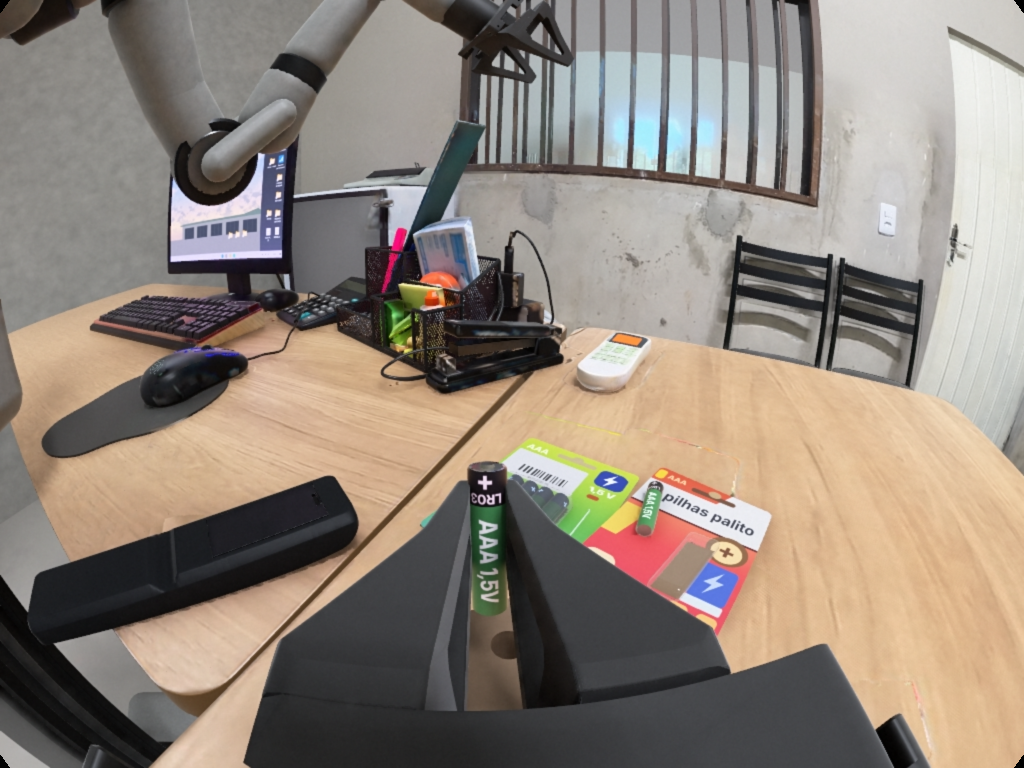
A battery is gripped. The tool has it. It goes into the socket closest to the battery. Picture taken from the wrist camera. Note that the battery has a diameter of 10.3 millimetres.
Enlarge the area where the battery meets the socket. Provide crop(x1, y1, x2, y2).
crop(360, 510, 590, 740)
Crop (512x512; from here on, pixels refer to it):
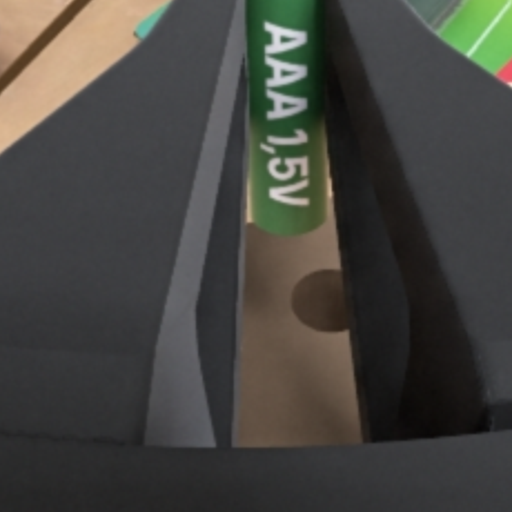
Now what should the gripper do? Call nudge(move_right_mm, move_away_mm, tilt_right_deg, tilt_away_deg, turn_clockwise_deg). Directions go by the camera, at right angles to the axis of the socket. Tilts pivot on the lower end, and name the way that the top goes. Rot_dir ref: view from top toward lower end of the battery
nudge(6.1, 2.5, 2, -18, 0)
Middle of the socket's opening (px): (330, 300)
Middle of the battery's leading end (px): (289, 215)
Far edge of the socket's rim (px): (330, 269)
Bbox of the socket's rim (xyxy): [290, 269, 369, 332]
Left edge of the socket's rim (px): (290, 299)
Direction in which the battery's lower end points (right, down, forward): [0.00, 0.99, 0.11]
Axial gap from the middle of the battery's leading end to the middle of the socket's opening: 25 mm
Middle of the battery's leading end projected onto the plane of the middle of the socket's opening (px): (288, 312)
